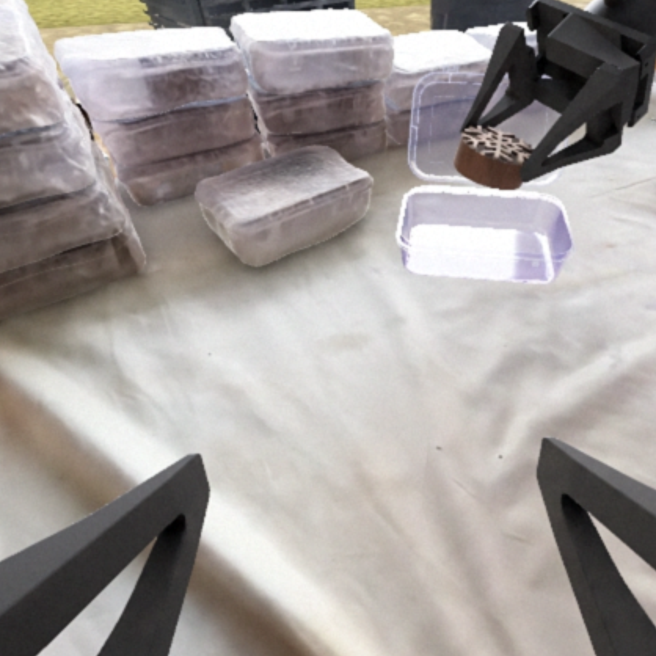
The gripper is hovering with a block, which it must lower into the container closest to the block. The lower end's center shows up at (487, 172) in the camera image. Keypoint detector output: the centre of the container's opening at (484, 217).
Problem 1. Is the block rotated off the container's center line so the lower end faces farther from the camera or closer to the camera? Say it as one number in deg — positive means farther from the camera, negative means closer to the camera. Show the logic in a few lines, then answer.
If it were straight, the block would be seen about 64° from end-on
It's seen about 67° from end-on
Its top leans 67 - 64 = 3° farther from the camera, so its lower end points closer to the camera
=> -3

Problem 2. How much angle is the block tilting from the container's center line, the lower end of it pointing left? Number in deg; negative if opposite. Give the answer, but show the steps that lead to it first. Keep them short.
Lower end at (487, 172)
20 mm back along its center line: (495, 147)
If it were straight, that would be at (491, 147)
The difference has a component of 3.8 px right
At about 1.33 px/mm, that's 3.8 / 1.33 = 2.9 mm
Its top leans asin(2.9 / 20) = 8° that way, so its lower end points left
=> 8

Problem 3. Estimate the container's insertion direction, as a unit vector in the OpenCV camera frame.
[0.00, 0.67, 0.75]

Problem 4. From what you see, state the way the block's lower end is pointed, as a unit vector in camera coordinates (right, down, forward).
[-0.16, 0.67, 0.72]

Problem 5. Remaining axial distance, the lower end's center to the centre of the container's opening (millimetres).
27.4 mm

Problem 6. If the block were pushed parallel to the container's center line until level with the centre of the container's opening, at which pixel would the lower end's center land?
(481, 203)

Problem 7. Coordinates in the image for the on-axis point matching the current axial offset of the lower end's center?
(490, 185)
